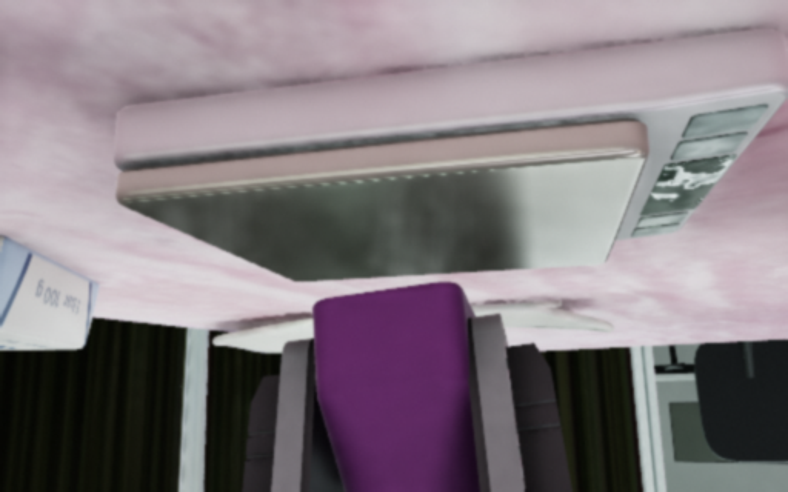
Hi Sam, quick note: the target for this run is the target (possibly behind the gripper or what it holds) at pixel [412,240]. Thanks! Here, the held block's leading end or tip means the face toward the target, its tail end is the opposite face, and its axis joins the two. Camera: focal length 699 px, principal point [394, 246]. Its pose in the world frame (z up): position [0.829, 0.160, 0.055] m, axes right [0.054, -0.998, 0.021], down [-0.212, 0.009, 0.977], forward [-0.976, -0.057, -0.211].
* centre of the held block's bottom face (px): [414, 326]
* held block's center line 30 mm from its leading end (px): [428, 471]
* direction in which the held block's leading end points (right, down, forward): [-0.09, -0.94, 0.33]
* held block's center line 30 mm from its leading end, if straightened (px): [418, 471]
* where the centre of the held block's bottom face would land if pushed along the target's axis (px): [411, 232]
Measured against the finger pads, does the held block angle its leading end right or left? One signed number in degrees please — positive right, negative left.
-0.2
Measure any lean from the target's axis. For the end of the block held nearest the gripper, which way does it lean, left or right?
right
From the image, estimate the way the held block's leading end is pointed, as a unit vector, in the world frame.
[-0.13, 0.06, -0.99]
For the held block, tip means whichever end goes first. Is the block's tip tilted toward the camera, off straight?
No.
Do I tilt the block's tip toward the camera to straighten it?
Yes.
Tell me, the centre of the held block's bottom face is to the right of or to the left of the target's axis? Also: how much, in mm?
0 mm
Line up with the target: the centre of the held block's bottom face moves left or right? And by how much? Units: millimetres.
0 mm
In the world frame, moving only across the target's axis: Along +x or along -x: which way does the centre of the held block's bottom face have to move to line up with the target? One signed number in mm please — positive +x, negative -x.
-8
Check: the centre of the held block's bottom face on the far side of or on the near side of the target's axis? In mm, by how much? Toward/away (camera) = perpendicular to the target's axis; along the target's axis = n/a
near side, 9 mm
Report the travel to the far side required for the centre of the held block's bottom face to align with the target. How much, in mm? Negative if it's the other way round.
9
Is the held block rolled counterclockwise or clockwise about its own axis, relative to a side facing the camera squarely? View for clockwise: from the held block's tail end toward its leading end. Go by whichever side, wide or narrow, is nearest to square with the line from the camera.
counterclockwise
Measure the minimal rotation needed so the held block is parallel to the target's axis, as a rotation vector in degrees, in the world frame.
[-3, -7, 0]
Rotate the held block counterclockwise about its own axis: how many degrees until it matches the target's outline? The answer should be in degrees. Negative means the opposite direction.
0.6
